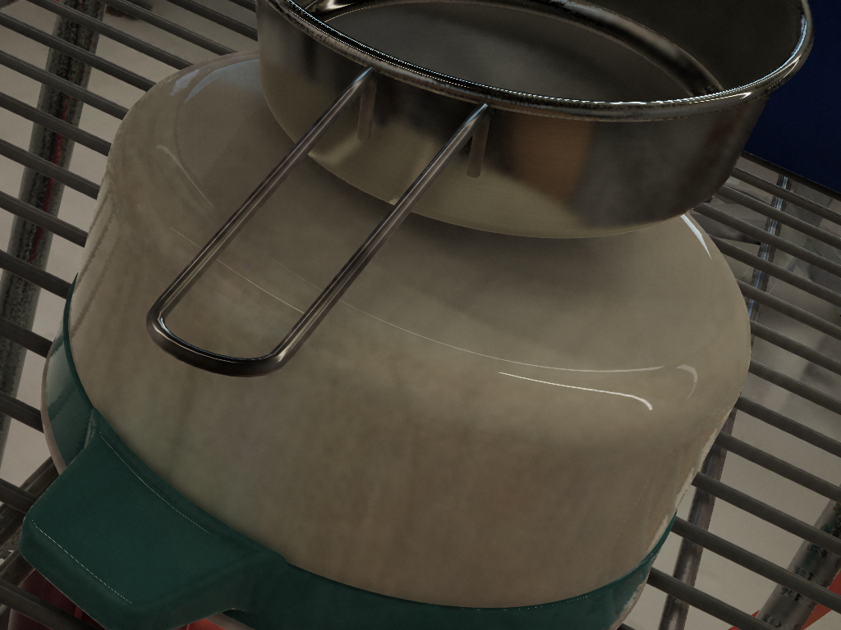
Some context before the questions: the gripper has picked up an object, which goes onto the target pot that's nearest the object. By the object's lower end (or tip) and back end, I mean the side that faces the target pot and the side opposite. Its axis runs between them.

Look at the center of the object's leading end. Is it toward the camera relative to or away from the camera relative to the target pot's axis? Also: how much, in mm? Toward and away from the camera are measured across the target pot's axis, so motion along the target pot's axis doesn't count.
14 mm away
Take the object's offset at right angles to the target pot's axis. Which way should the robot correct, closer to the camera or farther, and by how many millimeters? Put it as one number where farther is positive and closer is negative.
-14 mm
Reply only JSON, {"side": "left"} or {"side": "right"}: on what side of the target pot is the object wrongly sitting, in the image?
{"side": "right"}
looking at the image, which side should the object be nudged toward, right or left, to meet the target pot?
left
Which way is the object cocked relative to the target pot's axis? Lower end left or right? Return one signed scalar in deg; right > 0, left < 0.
9
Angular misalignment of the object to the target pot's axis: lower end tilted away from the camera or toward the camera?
Away
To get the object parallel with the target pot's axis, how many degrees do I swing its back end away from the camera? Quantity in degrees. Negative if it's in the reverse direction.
7
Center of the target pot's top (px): [458, 193]
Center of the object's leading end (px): [498, 105]
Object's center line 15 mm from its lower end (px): [513, 32]
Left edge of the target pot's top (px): [173, 79]
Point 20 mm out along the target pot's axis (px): [497, 96]
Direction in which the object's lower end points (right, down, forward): [-0.15, 0.78, 0.61]
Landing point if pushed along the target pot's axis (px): [474, 165]
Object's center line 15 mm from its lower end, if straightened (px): [528, 32]
